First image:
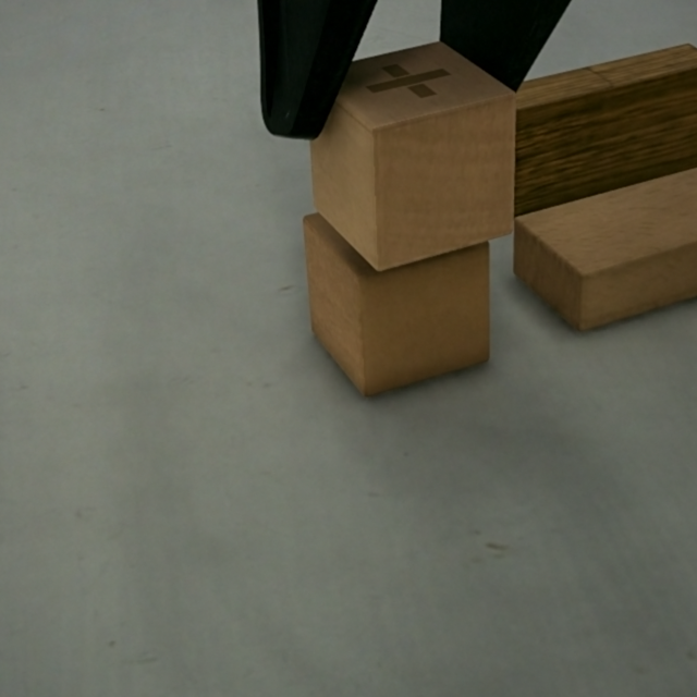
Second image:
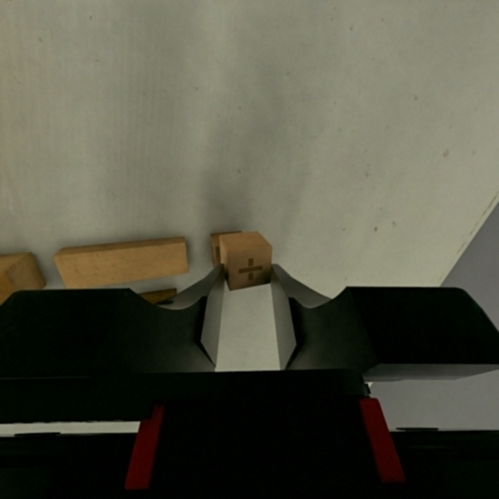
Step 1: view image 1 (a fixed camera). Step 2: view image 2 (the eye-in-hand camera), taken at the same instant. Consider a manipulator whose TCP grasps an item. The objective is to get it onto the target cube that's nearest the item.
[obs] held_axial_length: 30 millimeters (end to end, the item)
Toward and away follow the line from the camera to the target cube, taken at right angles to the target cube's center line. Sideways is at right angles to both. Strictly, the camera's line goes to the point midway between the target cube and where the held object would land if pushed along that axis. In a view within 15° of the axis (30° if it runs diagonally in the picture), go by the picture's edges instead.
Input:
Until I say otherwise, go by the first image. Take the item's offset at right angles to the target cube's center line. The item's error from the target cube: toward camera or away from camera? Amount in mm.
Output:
Toward camera, 13.6 mm.
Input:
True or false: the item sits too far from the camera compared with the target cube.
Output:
False
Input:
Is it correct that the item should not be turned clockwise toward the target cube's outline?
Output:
No
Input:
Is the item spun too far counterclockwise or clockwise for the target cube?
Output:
Counterclockwise
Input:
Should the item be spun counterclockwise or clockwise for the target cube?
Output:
Clockwise
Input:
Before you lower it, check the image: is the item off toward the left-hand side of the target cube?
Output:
No
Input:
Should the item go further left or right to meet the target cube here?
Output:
left
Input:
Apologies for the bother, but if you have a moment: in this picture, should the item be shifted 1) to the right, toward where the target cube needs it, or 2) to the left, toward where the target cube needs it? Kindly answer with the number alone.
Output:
2
